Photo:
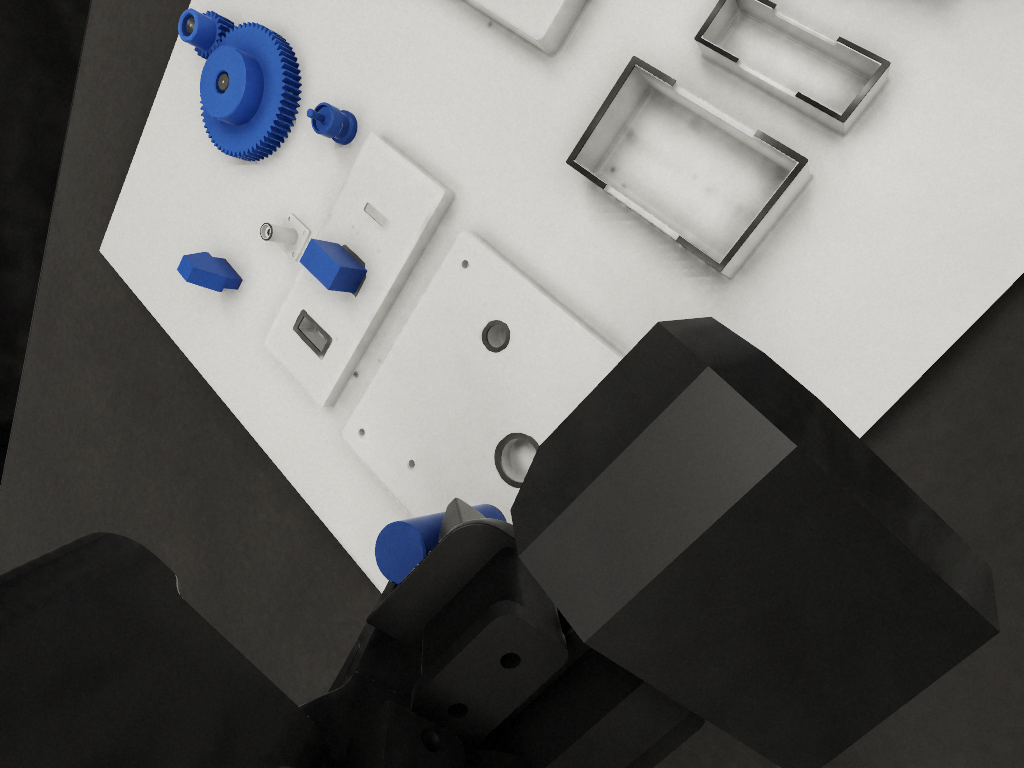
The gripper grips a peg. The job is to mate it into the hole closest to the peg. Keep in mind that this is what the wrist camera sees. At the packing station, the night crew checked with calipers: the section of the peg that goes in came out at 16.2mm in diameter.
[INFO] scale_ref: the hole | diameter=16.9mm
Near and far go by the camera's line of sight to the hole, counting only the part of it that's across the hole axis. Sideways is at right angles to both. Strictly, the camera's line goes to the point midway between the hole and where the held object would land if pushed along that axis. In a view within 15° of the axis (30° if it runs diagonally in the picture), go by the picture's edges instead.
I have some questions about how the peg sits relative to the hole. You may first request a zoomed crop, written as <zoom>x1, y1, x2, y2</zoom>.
<zoom>370, 340, 660, 630</zoom>
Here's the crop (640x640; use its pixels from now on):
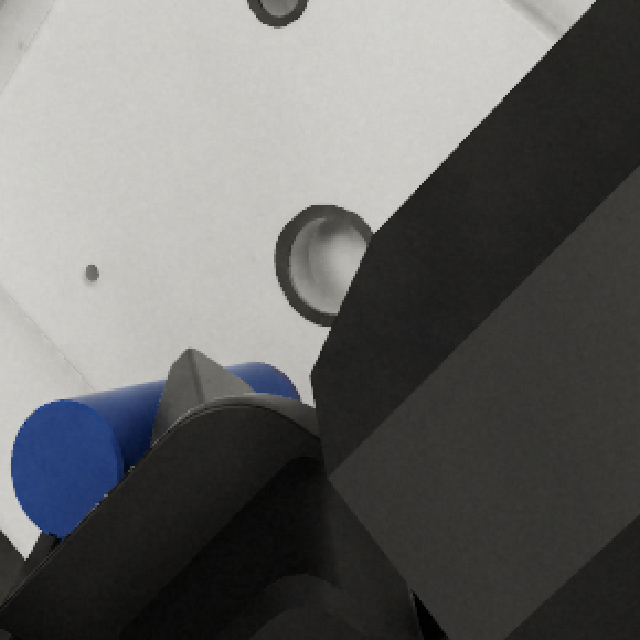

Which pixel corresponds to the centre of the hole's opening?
[329, 266]

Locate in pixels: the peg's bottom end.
[257, 415]

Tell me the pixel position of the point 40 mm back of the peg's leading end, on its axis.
[108, 458]

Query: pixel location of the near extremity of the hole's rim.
[369, 248]

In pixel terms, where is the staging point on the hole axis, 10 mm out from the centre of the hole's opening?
[301, 275]

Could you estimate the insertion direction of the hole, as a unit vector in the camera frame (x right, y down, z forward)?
[0.48, -0.05, 0.87]

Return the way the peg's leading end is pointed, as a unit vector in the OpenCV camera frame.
[0.43, 0.08, 0.90]

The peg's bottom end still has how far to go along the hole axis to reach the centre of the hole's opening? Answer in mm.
36.3 mm

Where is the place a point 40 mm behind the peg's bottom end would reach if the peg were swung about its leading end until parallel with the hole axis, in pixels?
[91, 498]

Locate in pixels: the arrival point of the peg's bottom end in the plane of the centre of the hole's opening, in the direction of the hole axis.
[365, 362]

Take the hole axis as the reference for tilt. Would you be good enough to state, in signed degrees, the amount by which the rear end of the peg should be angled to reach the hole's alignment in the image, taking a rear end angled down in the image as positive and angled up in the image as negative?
+5°

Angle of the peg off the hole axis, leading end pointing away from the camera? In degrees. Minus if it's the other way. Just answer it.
6

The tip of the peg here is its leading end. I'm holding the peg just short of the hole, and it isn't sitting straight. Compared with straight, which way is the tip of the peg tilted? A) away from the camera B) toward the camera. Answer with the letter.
A

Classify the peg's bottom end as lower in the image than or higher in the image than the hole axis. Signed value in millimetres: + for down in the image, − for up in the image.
17.7

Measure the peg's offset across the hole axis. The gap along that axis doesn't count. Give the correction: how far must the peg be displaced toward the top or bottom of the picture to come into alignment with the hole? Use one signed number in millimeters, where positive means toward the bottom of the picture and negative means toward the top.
-17.7 mm
